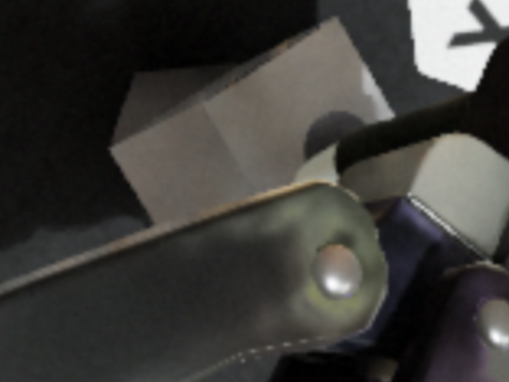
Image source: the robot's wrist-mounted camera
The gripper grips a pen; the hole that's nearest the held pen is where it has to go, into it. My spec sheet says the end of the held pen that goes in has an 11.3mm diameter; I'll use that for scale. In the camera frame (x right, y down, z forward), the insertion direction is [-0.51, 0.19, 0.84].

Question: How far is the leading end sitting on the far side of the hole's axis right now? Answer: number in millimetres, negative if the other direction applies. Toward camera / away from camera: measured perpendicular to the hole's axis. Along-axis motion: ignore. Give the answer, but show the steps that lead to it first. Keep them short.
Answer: Leading end at (303, 179), hole at (343, 156)
Gap along the axis ≈ 1.9 mm
Pushed straight in, it lands at (297, 181)
Its miss has a component of 51.6 px nearer to the camera
Scale that way ≈ 4.58 px/mm
Offset = 51.6 / 4.58 = 11.3 mm
=> -11.3
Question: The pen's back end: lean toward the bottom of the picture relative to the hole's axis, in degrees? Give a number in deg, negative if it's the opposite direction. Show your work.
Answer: Leading end at (303, 179)
10 mm back along its center line: (336, 170)
If it were straight, that would be at (336, 168)
The difference has a component of 1.5 px toward the bottom of the picture
At about 6.06 px/mm, that's 1.5 / 6.06 = 0.2 mm
Its back end leans asin(0.2 / 10) = 1° that way, so its leading end points toward the top of the picture
=> +1
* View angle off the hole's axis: 37°
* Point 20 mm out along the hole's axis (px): (413, 131)
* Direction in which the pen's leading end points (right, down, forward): [-0.49, 0.16, 0.85]
